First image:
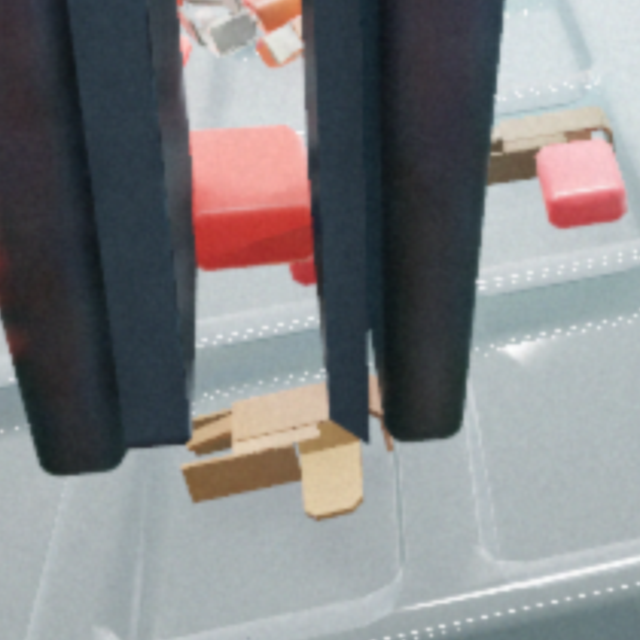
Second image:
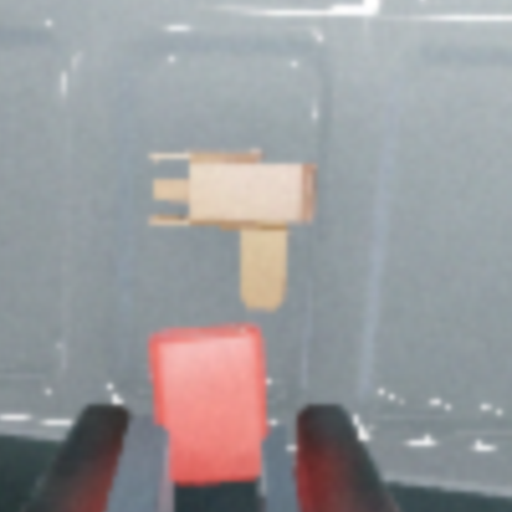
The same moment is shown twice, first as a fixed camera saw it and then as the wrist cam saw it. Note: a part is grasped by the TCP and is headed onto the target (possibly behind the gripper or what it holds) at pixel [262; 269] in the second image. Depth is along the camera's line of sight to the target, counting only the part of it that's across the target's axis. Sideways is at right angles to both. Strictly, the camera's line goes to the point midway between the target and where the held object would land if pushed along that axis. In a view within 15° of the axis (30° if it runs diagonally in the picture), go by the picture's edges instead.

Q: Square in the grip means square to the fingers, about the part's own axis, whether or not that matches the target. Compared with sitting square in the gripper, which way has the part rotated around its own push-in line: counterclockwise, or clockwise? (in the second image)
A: It has rotated counterclockwise, by 4 degrees.

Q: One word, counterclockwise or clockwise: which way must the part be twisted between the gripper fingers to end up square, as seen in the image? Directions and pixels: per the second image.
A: clockwise

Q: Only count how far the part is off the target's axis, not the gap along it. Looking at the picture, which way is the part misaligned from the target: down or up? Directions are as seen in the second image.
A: Down

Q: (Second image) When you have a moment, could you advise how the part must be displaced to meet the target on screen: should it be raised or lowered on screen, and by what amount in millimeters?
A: Raised, 5.8 mm

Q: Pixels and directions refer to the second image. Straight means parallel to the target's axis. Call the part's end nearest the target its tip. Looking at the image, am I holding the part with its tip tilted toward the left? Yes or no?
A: Yes

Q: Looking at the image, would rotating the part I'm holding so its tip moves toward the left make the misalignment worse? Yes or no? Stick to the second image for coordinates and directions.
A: Yes
